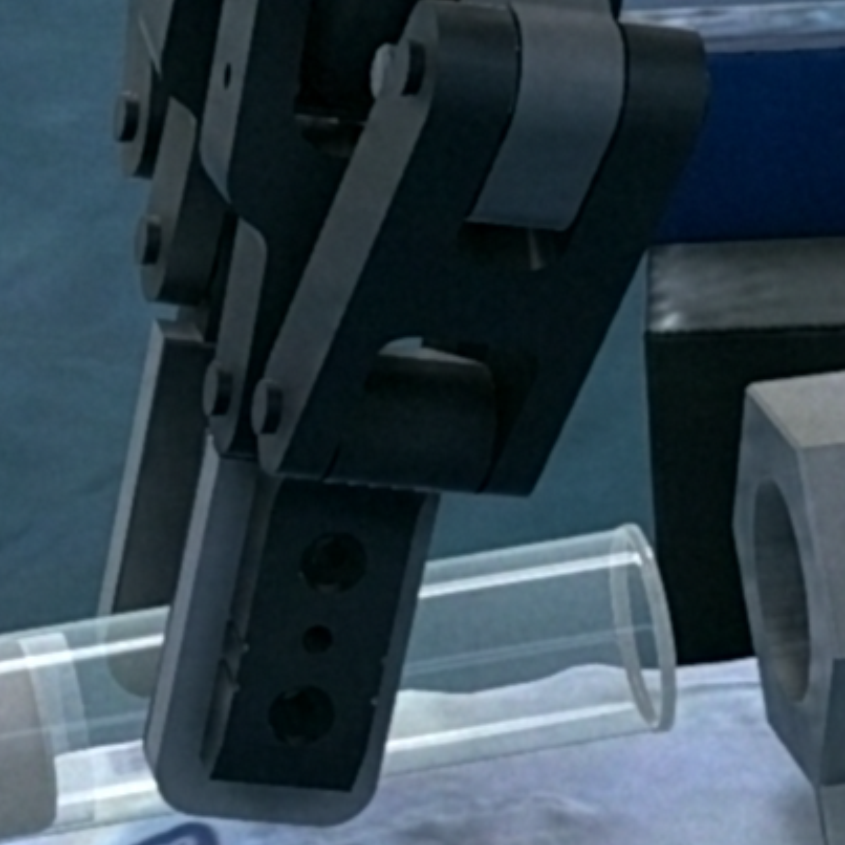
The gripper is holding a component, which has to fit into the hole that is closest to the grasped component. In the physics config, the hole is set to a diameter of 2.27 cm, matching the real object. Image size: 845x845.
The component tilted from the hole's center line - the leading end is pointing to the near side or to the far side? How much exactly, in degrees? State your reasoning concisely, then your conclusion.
Leading end at (651, 627)
50 mm back along its center line: (152, 713)
If it were straight, that would be at (149, 695)
The difference has a component of 0.0 px to the near side
At about 1.23 px/mm, that's 0.0 / 1.23 = 0.0 mm
Its back end leans asin(0.0 / 50) = 0° that way
Answer: 0°

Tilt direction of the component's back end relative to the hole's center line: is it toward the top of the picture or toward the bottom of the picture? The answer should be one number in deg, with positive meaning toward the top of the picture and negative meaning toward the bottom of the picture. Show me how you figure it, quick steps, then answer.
Leading end at (651, 627)
50 mm back along its center line: (152, 713)
If it were straight, that would be at (149, 695)
The difference has a component of 18.4 px toward the bottom of the picture
At about 10.29 px/mm, that's 18.4 / 10.29 = 1.8 mm
Its back end leans asin(1.8 / 50) = 2° that way, so its leading end points toward the top of the picture
Answer: -2

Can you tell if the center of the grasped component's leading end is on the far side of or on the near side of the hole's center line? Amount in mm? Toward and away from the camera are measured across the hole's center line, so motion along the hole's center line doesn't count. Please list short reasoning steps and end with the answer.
Leading end at (651, 627), hole at (781, 590)
Gap along the axis ≈ 13.3 mm
Pushed straight in, it lands at (782, 610)
Its miss has a component of 1.5 px to the far side
Scale that way ≈ 2.11 px/mm
Offset = 1.5 / 2.11 = 0.7 mm
Answer: far side, 0.7 mm

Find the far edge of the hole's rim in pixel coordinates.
(758, 593)

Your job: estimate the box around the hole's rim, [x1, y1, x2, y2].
[753, 475, 810, 704]

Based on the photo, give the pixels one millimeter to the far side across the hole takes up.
2.1

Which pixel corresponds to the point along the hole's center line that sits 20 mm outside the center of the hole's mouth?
(582, 616)

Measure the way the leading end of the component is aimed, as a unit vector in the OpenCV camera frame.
[0.98, -0.16, 0.11]
